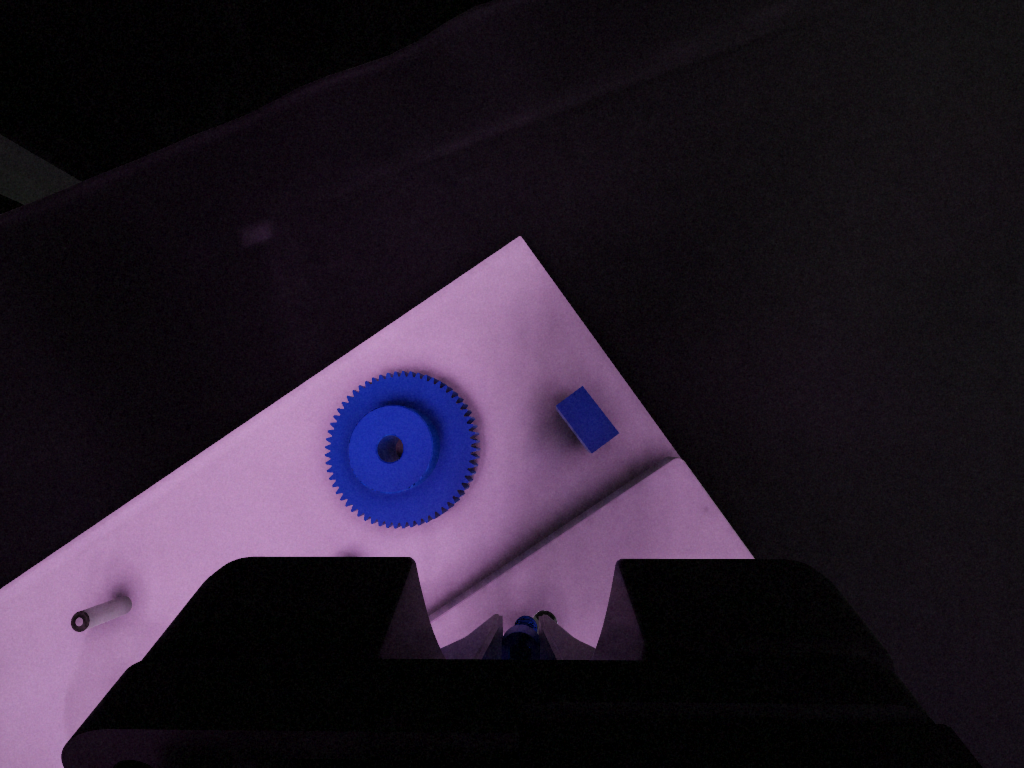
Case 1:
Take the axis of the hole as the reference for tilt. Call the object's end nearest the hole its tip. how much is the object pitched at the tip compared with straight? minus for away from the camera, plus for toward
-5°

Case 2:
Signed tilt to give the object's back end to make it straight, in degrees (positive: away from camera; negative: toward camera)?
+5°

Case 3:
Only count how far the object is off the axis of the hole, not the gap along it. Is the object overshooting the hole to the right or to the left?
left

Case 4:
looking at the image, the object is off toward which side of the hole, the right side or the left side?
the left side
